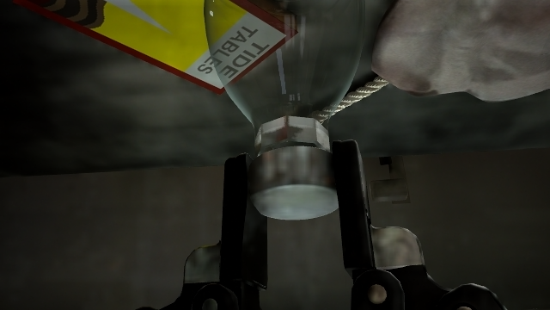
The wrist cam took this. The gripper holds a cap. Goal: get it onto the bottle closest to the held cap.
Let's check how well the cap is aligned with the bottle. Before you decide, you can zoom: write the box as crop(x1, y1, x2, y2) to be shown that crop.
crop(220, 70, 360, 210)
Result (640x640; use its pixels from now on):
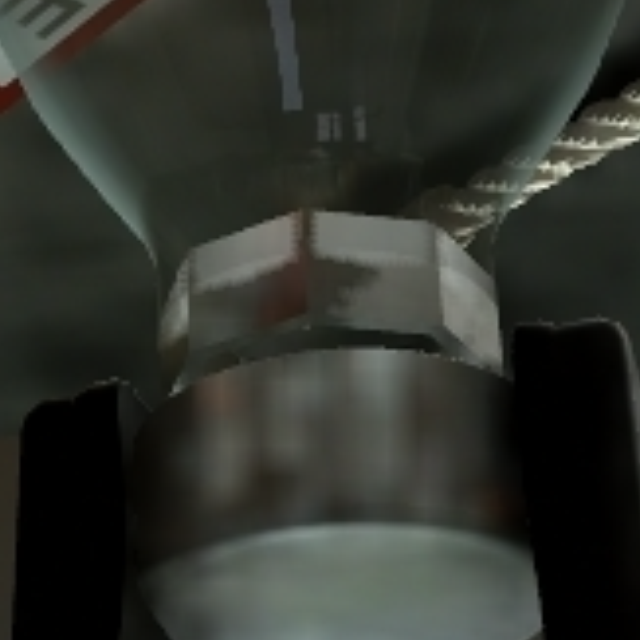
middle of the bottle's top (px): (330, 397)
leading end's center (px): (343, 453)
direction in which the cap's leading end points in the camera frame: [-0.02, -0.87, 0.49]
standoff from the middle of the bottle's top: 6 mm
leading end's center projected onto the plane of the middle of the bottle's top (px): (339, 379)
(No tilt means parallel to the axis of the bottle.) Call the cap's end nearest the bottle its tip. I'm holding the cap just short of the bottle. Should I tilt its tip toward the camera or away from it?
Toward the camera.
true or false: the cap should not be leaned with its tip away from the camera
true
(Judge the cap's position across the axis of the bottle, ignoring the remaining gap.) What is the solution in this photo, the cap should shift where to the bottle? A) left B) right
A
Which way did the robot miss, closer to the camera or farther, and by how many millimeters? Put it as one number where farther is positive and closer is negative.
-3 mm
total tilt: 2°
